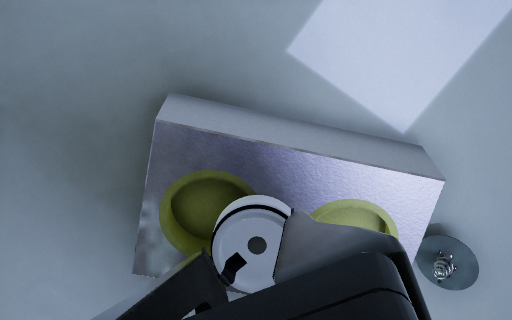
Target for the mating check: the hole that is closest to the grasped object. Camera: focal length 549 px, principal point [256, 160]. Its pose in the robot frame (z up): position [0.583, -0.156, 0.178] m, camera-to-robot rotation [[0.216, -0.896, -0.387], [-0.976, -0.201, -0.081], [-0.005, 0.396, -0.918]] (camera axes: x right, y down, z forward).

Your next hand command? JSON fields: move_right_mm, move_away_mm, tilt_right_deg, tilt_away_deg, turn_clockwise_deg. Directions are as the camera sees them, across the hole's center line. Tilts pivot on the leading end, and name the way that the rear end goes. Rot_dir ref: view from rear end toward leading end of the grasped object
{"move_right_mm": -14.9, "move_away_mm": -2.3, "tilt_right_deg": 3, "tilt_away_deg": 10, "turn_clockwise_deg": 0}
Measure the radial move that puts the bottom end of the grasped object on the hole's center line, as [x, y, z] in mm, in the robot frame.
[0.3, 15.1, 0.0]
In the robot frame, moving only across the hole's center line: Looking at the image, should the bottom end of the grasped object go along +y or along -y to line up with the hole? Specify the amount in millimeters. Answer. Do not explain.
+y, 15.1 mm
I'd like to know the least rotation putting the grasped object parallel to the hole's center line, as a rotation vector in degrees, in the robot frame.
[5, -10, 0]
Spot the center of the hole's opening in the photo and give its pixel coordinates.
[211, 217]
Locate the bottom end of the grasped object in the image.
[258, 236]
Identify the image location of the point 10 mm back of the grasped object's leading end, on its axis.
[256, 249]
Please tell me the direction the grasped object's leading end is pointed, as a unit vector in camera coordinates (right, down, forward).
[0.05, -0.22, 0.97]
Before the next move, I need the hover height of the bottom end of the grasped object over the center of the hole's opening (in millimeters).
5.4 mm
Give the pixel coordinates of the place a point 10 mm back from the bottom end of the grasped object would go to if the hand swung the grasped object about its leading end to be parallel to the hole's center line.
[258, 255]
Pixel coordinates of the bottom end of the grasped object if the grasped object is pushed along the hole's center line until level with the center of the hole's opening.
[258, 227]
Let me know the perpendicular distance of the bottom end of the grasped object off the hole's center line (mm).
15.1 mm
